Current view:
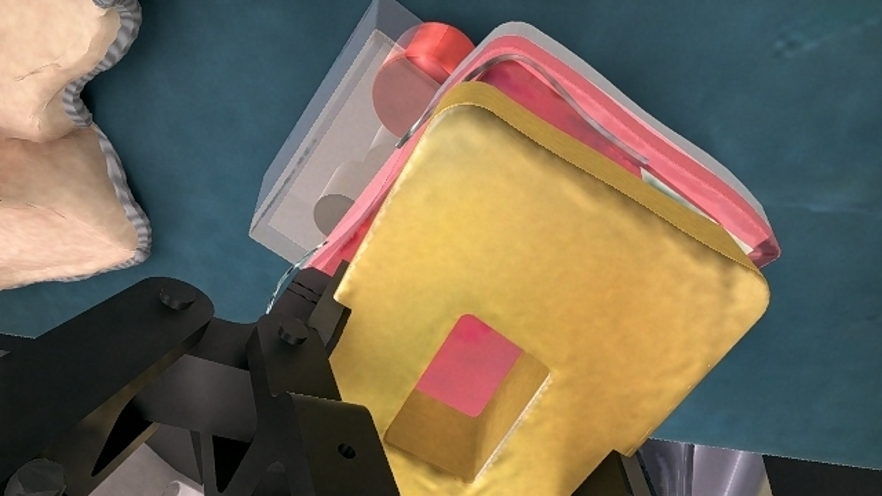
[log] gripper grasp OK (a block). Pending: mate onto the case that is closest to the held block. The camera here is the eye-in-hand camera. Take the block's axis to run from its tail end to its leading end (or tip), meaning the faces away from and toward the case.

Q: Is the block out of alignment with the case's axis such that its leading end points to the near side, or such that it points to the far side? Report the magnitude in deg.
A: 11.3° to the far side
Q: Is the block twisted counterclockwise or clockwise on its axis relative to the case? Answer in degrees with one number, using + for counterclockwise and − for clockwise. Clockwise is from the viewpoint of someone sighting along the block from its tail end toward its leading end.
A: +7.6
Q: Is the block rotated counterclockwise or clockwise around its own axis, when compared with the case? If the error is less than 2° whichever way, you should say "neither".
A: counterclockwise
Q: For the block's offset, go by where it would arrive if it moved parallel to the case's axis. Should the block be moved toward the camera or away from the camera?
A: away from the camera
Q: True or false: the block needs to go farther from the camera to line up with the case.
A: True
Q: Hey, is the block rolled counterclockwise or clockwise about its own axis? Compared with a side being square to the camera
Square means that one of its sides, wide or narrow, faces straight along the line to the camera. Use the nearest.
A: clockwise
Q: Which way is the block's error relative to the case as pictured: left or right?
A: Right
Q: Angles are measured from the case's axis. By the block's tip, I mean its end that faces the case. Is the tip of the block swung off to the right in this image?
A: No.
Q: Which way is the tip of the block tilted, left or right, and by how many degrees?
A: Left, 3.8 degrees
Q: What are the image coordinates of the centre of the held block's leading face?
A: (470, 347)
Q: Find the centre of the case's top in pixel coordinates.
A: (476, 307)
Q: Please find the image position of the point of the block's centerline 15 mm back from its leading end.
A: (466, 384)
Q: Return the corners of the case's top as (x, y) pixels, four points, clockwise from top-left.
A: (503, 15), (791, 253), (460, 480), (245, 346)
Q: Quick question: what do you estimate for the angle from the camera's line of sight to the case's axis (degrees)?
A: 40.4
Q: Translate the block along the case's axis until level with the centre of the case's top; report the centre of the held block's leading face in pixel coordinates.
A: (479, 305)
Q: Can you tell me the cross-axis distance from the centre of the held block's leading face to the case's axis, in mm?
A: 1.0
